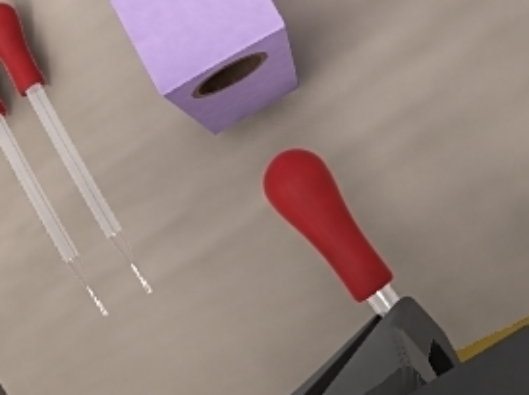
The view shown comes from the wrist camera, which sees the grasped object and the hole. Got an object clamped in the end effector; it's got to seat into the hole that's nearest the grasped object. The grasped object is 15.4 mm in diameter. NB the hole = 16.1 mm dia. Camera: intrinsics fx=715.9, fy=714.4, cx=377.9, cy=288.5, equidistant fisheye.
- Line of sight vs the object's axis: 83°
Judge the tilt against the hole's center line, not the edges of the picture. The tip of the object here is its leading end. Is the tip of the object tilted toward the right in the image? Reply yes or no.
no
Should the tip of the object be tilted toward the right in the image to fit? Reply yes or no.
yes
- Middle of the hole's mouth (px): (230, 75)
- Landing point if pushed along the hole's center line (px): (231, 75)
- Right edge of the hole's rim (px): (261, 57)
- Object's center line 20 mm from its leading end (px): (329, 226)
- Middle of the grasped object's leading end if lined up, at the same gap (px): (275, 155)
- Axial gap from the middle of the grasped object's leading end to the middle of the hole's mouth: 21.3 mm
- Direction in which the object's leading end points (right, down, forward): [-0.59, -0.80, -0.12]
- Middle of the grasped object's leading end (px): (276, 155)
